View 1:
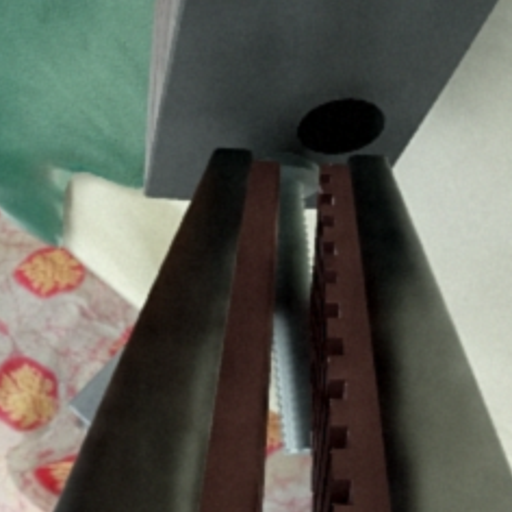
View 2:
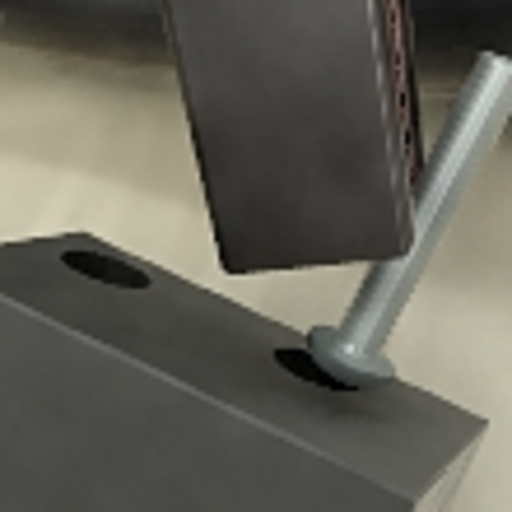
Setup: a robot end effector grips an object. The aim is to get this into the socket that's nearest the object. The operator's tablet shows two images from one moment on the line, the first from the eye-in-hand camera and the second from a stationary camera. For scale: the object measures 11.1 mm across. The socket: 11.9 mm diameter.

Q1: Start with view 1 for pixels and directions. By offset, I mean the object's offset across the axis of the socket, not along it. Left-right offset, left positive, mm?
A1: 9 mm

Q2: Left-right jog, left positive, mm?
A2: -9 mm

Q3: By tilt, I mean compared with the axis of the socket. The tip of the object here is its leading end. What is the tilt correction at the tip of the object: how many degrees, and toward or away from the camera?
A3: 7° away from the camera

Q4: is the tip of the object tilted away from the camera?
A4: no

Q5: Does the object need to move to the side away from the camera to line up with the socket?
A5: No

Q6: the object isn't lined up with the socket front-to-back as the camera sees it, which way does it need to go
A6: forward, toward the camera

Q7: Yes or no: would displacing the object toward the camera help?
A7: Yes
